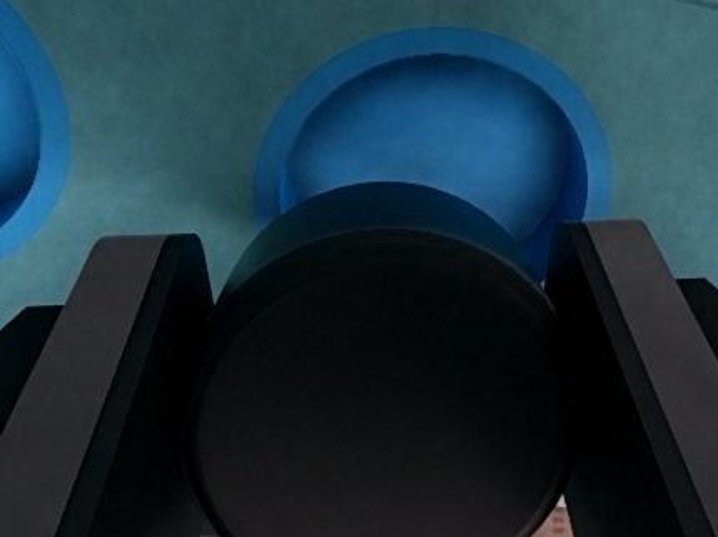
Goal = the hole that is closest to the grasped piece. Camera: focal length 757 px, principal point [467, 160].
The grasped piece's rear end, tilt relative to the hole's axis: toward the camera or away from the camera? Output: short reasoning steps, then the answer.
Leading end at [384, 340]
10 mm back along its center line: [385, 393]
If it were straight, that would be at [386, 419]
The difference has a component of 23.5 px toward the camera
At about 9.35 px/mm, that's 23.5 / 9.35 = 2.5 mm
Its rear end leans asin(2.5 / 10) = 14° that way, so its leading end points away from the camera
=> Toward
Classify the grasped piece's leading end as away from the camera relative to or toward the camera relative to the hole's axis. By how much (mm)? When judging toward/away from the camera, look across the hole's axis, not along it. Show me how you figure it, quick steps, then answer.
Leading end at [384, 340], hole at [437, 201]
Gap along the axis ≈ 15.7 mm
Pushed straight in, it lands at [382, 249]
Its miss has a component of 43.0 px away from the camera
Scale that way ≈ 7.78 px/mm
Offset = 43.0 / 7.78 = 5.5 mm
=> Away, 5.5 mm
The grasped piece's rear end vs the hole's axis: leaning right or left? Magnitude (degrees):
Right, 1°
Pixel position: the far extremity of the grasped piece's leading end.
[399, 486]
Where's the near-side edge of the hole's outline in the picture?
[427, 54]
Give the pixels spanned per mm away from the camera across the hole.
8.0
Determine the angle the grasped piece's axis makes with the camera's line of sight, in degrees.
25°
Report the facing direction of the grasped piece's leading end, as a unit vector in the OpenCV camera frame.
[-0.11, -0.19, 0.97]
